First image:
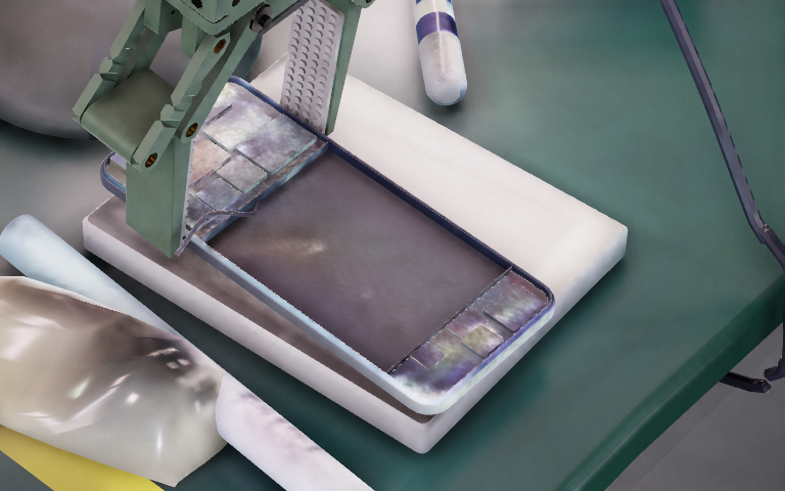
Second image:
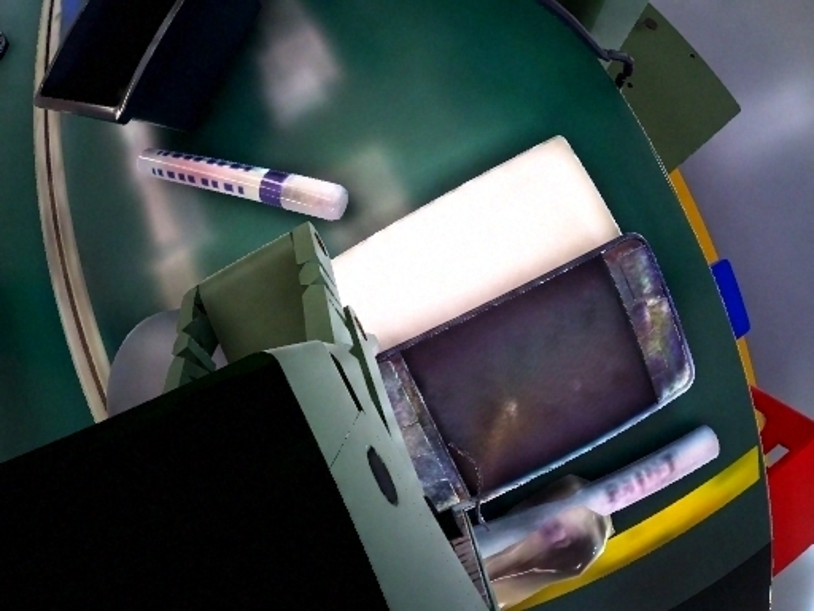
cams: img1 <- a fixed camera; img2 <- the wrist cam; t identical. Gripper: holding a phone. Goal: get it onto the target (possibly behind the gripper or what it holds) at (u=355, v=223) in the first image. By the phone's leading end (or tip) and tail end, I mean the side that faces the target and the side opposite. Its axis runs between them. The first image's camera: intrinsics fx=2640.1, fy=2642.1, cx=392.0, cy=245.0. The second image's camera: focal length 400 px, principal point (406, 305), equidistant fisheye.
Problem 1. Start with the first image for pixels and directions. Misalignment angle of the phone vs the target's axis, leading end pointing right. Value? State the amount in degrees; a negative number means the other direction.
-2.0

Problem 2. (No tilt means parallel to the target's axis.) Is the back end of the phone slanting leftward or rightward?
It slants rightward.

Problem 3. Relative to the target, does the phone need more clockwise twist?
No.

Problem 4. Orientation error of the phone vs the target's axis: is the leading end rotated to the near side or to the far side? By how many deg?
1.6 degrees to the far side

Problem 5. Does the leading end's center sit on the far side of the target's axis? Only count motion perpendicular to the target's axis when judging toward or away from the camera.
no

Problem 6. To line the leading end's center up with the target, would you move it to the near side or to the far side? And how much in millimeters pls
16.3 mm to the far side
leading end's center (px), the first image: (323, 243)
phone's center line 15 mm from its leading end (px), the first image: (325, 215)
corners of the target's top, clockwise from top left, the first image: (79, 220), (295, 42), (630, 226), (424, 430)
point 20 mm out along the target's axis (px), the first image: (356, 185)
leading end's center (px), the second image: (502, 396)
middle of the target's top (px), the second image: (477, 352)
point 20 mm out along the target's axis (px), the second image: (480, 359)
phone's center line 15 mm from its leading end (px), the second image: (508, 405)
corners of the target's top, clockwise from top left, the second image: (250, 310), (562, 132), (689, 383), (385, 543)
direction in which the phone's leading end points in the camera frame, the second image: [0.08, 0.00, 1.00]
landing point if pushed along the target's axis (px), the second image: (500, 393)
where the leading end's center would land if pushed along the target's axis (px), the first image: (323, 253)

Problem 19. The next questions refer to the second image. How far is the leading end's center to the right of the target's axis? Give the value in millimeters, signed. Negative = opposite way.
10.3
